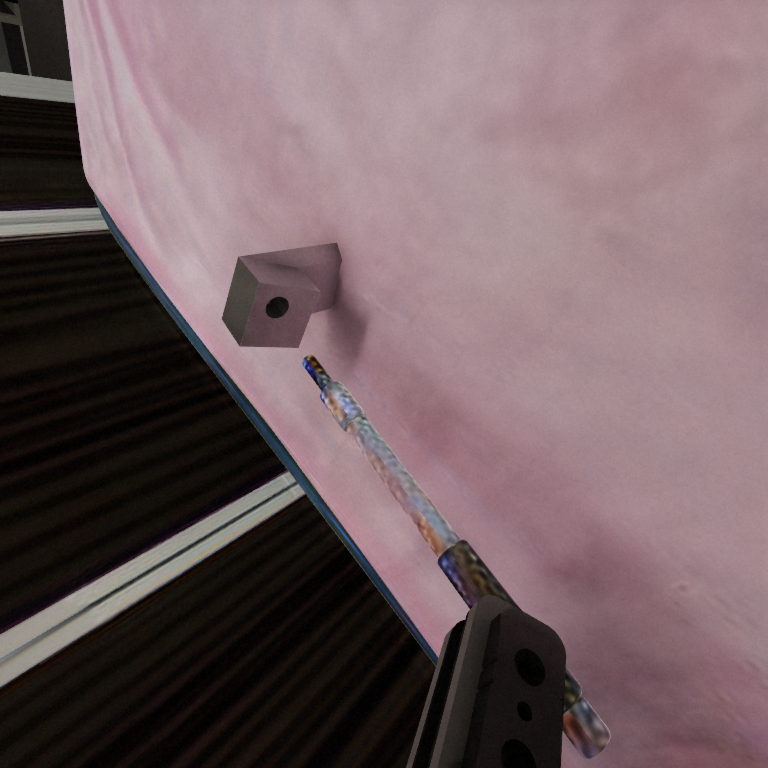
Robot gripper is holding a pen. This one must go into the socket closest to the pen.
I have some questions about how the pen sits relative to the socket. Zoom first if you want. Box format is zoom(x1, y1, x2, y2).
zoom(220, 260, 380, 420)
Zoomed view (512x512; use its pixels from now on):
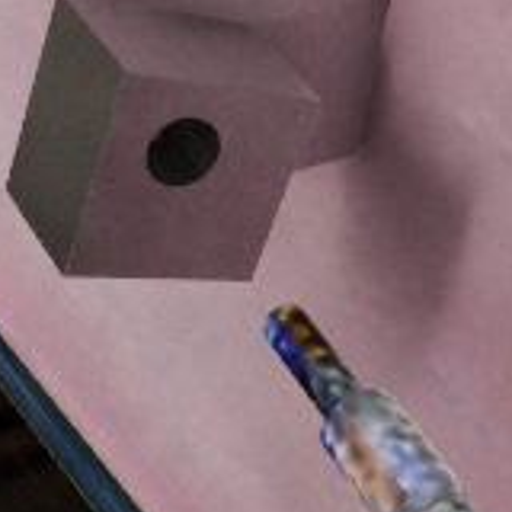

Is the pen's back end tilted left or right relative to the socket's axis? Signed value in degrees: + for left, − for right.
1

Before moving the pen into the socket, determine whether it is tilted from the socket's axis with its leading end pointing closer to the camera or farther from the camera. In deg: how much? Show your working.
If it were straight, the pen would be seen about 48° from end-on
It's seen about 49° from end-on
Its back end leans 49 - 48 = 1° farther from the camera, so its leading end points closer to the camera
So: Closer, 1°

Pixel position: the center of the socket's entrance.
(183, 152)

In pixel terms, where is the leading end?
(281, 319)

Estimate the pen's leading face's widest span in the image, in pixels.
47 px

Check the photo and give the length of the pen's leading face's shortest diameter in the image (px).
31 px

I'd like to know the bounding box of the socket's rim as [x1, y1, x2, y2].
[145, 117, 220, 186]

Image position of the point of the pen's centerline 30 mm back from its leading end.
(400, 478)

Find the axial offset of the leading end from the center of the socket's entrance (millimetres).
34.3 mm

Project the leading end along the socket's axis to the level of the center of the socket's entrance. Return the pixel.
(168, 176)

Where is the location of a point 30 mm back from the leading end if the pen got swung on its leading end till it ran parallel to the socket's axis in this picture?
(402, 473)

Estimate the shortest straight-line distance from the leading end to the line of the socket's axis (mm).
4.1 mm
